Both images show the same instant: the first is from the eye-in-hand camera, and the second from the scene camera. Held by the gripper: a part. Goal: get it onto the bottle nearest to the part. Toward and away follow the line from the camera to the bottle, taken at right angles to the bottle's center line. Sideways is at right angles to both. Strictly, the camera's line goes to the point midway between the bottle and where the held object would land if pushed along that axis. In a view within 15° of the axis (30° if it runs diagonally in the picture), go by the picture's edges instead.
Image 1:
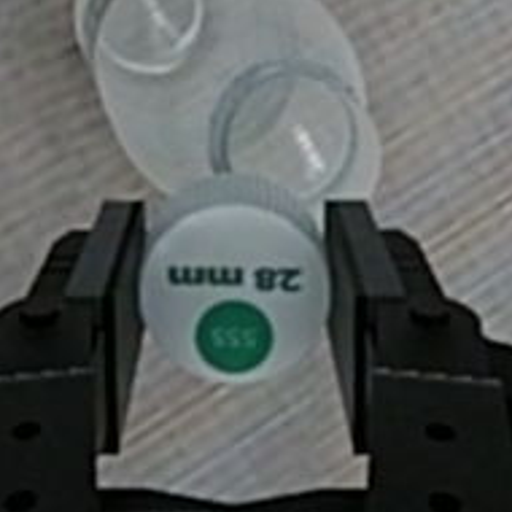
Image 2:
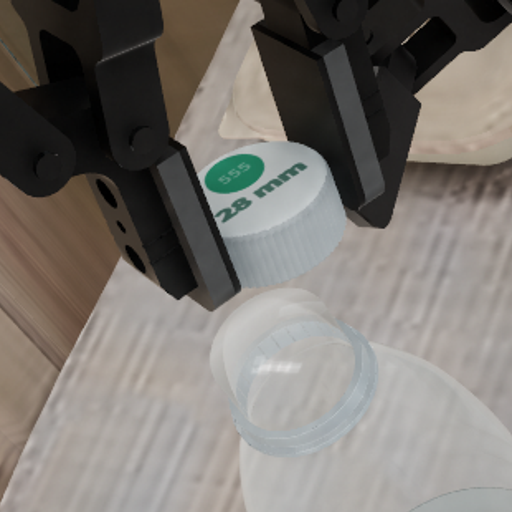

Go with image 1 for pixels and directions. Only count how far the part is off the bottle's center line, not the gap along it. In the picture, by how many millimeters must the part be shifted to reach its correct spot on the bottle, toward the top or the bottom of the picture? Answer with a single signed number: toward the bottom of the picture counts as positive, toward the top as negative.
-15 mm
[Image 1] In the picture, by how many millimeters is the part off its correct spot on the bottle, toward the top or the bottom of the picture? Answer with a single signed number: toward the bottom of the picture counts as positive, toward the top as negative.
+15 mm
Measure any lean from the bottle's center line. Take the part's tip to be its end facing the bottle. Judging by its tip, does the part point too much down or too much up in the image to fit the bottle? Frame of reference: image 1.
up
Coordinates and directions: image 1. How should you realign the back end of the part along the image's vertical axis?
Tilt it up
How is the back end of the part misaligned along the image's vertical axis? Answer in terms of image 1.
Tilted down
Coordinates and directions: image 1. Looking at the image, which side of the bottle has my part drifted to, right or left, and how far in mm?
Left, 16 mm
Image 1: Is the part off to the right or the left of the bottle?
It's off to the left.
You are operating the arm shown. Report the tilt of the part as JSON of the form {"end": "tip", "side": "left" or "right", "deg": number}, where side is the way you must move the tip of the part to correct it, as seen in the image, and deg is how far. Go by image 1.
{"end": "tip", "side": "left", "deg": 13.1}
